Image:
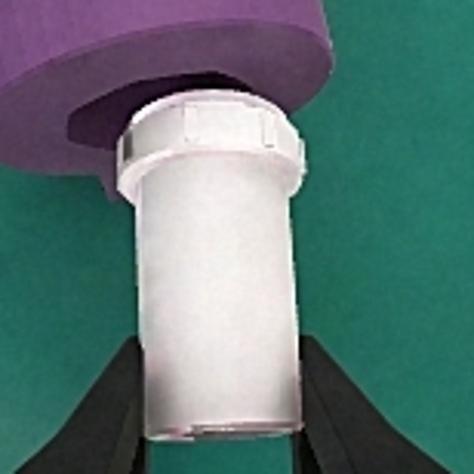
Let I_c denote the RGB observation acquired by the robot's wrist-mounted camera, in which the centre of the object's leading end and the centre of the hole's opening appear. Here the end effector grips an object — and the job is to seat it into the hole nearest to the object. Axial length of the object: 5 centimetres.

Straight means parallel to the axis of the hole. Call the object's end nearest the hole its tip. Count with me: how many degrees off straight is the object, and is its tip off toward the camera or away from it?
10.4 degrees, away from the camera.
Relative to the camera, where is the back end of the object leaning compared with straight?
Toward the camera
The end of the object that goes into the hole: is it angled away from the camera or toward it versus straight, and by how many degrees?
Away from the camera, 10.4°
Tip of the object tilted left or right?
Right
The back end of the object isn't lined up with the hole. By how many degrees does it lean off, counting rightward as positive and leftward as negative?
-10.2°
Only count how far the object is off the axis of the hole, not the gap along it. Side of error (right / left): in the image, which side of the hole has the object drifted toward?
Right
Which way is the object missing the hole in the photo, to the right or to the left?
It's missing it to the right.
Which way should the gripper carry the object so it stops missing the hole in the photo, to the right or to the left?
It should carry it to the left.
